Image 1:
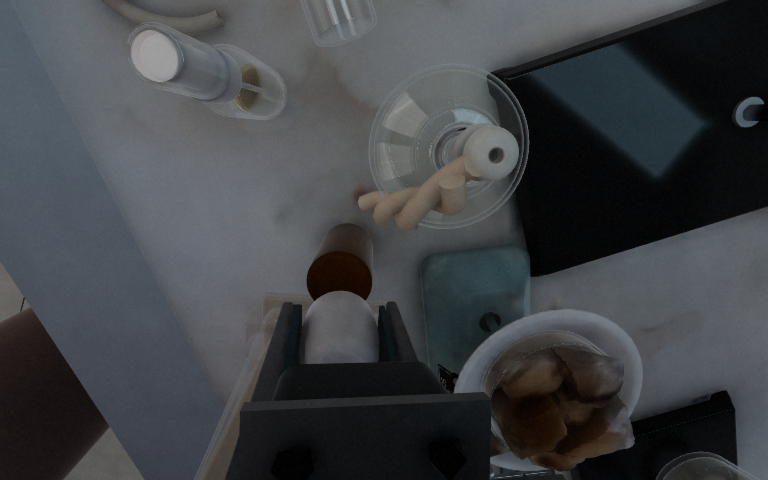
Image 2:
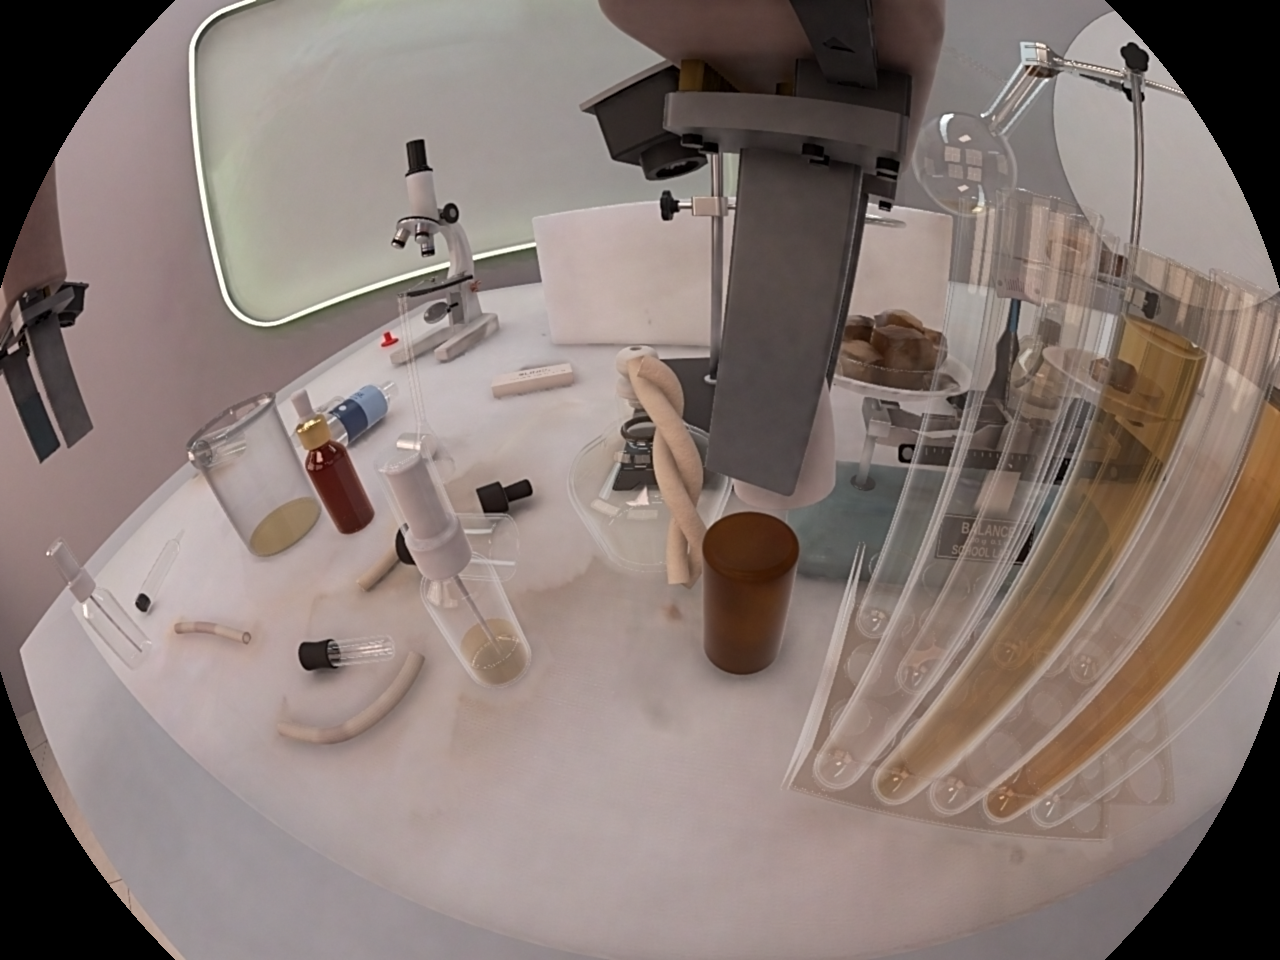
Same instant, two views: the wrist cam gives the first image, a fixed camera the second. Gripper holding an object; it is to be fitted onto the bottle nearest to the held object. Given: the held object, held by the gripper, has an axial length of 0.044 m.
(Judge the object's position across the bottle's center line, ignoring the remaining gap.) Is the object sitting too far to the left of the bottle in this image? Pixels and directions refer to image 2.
No
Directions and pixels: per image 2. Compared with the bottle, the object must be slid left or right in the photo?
Left
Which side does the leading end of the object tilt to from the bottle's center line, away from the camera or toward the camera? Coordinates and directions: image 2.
Toward
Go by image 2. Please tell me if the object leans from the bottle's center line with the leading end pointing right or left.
Right
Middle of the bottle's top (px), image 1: (339, 284)
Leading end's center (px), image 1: (339, 324)
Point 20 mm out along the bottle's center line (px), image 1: (335, 304)
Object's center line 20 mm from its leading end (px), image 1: (339, 343)
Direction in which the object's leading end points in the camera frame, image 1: [-0.12, -0.13, 0.98]
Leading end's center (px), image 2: (784, 483)
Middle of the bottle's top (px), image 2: (751, 538)
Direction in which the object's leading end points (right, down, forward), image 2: [0.21, 0.88, 0.44]
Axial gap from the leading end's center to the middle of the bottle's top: 22.1 mm
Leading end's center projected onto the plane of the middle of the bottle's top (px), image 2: (778, 540)
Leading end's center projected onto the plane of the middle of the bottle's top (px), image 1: (343, 300)
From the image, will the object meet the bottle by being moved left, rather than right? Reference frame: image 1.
Yes
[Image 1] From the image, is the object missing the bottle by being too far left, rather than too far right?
No
